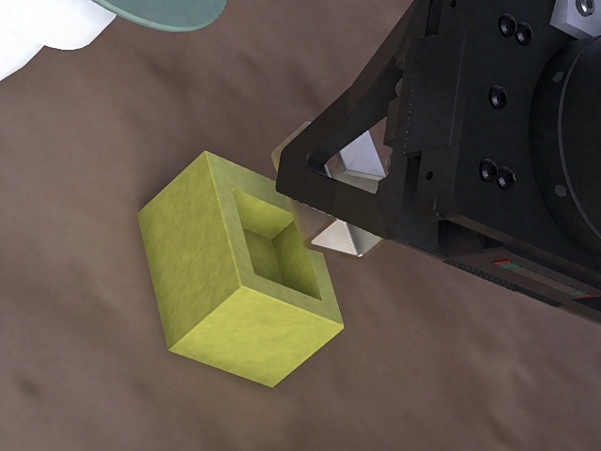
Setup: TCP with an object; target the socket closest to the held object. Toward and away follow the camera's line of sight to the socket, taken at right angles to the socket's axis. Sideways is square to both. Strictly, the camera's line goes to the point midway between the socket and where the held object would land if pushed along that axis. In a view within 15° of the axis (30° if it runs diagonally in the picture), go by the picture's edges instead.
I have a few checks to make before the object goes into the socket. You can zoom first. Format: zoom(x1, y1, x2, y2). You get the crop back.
zoom(150, 100, 370, 320)
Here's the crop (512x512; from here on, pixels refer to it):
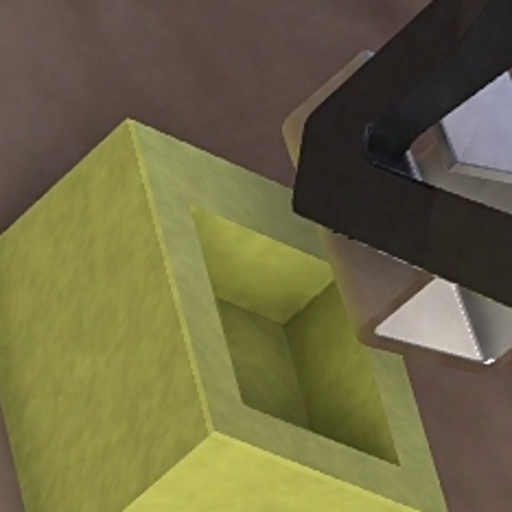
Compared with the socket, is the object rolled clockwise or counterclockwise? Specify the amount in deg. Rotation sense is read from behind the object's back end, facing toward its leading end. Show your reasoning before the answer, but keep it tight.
Across its leading end, its midline runs from [341, 153] to [417, 361]
Matched to the socket, that would run from [353, 158] to [404, 356]
So it's rolled about 8° counterclockwise
Answer: counterclockwise, 8°
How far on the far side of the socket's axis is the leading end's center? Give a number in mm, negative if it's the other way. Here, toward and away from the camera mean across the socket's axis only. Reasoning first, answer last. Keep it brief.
Leading end at [378, 255], socket at [294, 335]
Gap along the axis ≈ 16.5 mm
Pushed straight in, it lands at [291, 332]
Its miss has a component of 1.1 px towards the camera
Scale that way ≈ 3.89 px/mm
Offset = 1.1 / 3.89 = 0.3 mm
Answer: -0.3
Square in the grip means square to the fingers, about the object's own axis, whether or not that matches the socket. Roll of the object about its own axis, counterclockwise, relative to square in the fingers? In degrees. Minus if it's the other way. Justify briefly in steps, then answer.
Across its leading end, its midline runs from [341, 153] to [417, 361]
Square in the fingers, that would run from [352, 157] to [406, 357]
So it's rolled about 7° counterclockwise
Answer: 7
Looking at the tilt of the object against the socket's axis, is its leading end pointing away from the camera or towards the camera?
away
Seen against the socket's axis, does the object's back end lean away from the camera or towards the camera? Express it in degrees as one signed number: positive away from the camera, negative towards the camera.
-2
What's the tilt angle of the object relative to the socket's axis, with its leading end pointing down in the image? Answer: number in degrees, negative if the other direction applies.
-1
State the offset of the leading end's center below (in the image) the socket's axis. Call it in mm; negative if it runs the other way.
-0.5
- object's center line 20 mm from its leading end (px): [487, 164]
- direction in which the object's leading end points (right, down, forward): [-0.66, 0.56, 0.51]
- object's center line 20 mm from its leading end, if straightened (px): [487, 160]
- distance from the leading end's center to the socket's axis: 0.6 mm
